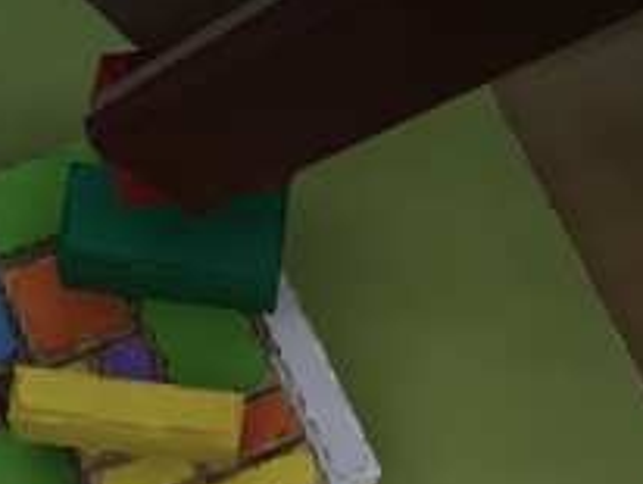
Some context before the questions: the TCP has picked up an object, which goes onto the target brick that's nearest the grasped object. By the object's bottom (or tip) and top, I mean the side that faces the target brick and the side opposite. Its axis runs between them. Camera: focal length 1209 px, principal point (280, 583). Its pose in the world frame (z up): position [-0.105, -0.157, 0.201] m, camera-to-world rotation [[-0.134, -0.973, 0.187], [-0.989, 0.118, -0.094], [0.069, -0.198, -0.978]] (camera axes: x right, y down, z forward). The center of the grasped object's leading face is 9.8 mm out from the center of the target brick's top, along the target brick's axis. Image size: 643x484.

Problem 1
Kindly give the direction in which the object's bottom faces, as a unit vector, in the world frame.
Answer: [-0.06, 0.26, -0.96]
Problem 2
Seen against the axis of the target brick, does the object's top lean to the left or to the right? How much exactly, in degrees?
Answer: right, 15 degrees
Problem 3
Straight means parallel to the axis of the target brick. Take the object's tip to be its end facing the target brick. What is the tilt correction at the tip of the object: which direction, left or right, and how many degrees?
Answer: Right, 15°
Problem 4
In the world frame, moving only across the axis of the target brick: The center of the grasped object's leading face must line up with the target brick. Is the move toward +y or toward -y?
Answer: +y
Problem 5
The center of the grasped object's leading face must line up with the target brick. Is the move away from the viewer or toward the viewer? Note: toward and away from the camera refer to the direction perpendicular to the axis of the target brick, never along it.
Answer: toward
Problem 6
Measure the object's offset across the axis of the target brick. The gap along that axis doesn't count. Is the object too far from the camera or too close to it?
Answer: Too far from the camera, by 5 mm.
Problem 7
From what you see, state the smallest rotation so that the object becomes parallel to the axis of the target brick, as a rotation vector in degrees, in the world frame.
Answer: [-15, -3, 0]
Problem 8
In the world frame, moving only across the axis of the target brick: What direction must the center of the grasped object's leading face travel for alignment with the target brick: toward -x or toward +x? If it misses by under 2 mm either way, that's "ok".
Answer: -x
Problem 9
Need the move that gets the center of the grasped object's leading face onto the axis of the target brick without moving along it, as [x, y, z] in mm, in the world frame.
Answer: [-5.0, 3.0, 0.0]
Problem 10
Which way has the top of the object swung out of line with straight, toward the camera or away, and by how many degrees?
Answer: Away from the camera, 5°
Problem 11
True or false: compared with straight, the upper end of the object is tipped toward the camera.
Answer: False
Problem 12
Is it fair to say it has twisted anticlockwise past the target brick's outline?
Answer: Yes
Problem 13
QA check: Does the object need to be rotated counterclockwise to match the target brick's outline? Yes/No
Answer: No
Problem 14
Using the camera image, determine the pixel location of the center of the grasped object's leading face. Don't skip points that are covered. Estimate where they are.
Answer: (189, 146)
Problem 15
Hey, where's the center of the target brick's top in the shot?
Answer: (173, 218)
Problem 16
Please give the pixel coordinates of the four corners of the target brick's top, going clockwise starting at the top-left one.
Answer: (74, 160), (283, 187), (273, 276), (61, 250)
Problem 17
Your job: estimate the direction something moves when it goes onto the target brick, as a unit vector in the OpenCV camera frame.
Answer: [-0.07, 0.20, 0.98]
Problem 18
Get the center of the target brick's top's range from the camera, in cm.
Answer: 17.9 cm
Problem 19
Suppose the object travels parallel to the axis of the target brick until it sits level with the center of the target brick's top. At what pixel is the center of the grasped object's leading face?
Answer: (190, 184)
